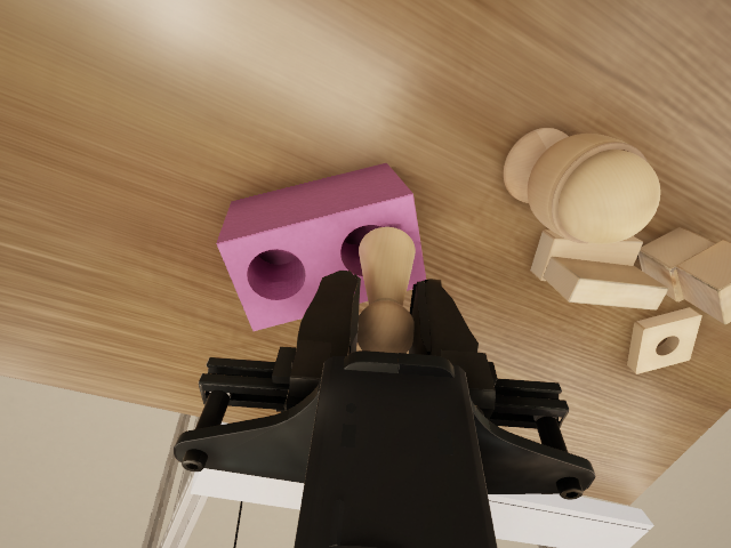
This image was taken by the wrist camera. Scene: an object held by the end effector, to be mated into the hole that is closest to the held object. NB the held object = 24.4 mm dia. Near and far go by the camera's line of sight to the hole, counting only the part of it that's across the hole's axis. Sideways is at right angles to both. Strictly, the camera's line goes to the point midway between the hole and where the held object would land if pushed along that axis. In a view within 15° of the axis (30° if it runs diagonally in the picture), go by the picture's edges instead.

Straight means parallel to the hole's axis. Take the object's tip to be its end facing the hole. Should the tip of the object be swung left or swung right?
It should be swung left.
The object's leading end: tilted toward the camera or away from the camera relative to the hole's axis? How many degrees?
Toward, 2°
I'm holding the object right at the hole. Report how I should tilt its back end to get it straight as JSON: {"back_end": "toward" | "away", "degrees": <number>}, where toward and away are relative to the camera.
{"back_end": "toward", "degrees": 2}
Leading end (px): [386, 251]
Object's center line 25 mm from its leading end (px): [386, 285]
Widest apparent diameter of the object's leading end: 56 px
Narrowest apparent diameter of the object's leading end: 47 px
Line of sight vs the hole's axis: 27°
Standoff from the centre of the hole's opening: 4.4 mm
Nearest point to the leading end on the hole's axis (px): [370, 255]
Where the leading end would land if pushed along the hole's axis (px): [384, 247]
